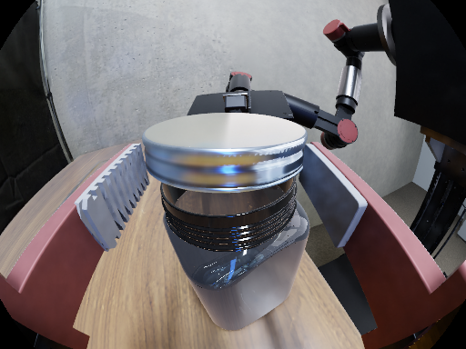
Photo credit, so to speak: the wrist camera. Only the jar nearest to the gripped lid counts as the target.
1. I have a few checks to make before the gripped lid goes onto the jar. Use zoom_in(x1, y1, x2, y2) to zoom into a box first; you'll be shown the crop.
zoom_in(90, 30, 360, 300)
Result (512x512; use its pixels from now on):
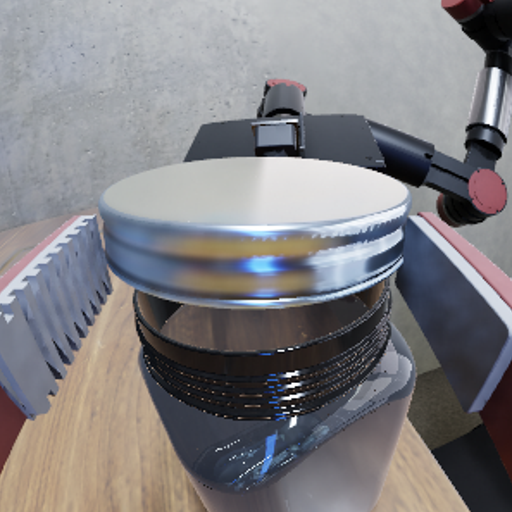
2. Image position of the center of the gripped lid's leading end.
(255, 231)
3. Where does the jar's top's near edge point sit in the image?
(268, 354)
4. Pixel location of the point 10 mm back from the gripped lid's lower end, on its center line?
(255, 197)
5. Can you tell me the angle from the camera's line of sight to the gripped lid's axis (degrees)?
70
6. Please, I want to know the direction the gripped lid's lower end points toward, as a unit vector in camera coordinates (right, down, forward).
[0.00, 0.89, 0.46]
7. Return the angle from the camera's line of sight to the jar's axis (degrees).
63
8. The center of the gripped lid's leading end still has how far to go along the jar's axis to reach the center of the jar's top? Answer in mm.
12 mm
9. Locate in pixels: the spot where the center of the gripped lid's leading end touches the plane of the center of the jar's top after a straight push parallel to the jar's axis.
(259, 269)
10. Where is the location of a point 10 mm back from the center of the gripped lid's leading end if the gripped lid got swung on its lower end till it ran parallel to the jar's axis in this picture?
(252, 197)
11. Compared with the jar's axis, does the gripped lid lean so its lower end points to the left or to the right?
left
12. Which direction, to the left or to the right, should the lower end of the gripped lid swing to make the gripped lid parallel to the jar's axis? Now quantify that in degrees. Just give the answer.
5° right
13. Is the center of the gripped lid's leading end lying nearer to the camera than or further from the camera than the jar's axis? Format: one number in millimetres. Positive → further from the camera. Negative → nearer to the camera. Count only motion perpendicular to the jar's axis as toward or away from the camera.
0
